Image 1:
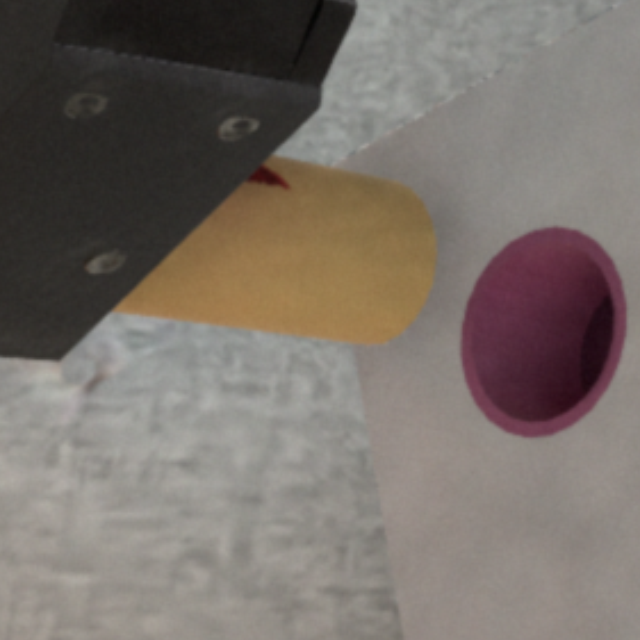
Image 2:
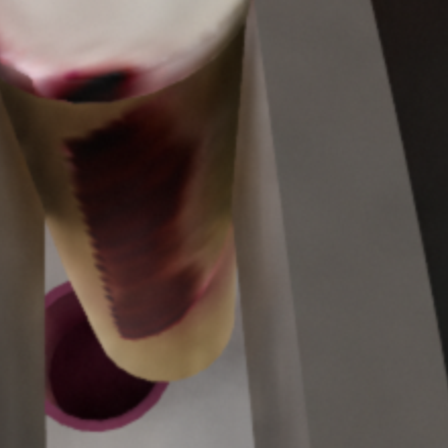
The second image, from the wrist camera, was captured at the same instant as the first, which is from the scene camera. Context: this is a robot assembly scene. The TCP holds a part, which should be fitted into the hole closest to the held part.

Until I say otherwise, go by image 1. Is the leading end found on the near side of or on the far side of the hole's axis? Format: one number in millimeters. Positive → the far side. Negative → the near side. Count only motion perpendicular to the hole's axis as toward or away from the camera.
9.8
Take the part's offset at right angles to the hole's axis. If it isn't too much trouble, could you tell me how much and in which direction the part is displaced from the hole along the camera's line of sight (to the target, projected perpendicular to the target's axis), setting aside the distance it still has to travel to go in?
9.8 mm away from the camera
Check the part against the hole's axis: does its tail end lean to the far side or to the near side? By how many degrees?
Far side, 1 degree
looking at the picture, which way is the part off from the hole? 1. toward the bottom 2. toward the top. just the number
2
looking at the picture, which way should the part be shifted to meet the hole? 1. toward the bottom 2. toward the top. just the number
1
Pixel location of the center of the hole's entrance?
(541, 331)
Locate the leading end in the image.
(378, 261)
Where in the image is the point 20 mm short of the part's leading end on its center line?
(232, 238)
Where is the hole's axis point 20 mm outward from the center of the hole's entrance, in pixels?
(412, 300)
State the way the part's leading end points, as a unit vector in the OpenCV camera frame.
[0.71, 0.12, 0.69]
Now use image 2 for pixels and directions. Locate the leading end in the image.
(164, 314)
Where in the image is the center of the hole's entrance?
(96, 352)
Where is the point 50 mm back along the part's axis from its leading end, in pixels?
(130, 119)
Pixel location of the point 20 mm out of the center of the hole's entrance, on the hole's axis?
(77, 321)
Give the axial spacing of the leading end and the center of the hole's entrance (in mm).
16.0 mm
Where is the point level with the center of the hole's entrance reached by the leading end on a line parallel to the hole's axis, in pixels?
(169, 340)
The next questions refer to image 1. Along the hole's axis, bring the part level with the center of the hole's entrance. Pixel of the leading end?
(480, 287)
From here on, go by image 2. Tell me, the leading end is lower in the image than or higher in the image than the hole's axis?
Higher
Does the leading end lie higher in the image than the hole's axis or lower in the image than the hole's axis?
Higher
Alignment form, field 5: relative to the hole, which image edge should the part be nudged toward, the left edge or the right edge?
Left edge
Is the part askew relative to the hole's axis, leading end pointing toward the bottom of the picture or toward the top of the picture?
Down
